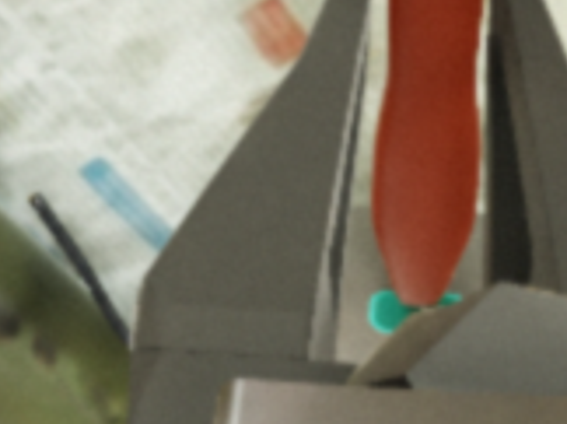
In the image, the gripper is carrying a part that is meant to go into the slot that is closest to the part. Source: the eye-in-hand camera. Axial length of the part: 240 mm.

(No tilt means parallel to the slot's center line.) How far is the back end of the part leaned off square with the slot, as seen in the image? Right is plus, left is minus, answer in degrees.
-5°

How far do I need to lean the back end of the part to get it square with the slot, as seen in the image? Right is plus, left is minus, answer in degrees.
5°

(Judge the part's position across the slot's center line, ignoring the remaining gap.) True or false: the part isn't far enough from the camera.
False

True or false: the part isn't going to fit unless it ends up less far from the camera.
True

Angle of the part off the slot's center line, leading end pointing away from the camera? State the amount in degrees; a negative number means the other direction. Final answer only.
-1

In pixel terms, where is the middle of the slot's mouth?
[419, 313]

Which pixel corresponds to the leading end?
[418, 301]

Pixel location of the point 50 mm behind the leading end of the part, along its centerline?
[425, 187]

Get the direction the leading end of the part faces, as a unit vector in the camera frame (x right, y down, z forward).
[-0.03, 0.55, 0.84]

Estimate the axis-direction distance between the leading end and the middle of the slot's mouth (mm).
2.6 mm

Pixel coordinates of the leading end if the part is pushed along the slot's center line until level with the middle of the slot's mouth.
[417, 305]

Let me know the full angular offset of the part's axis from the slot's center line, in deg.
5 deg
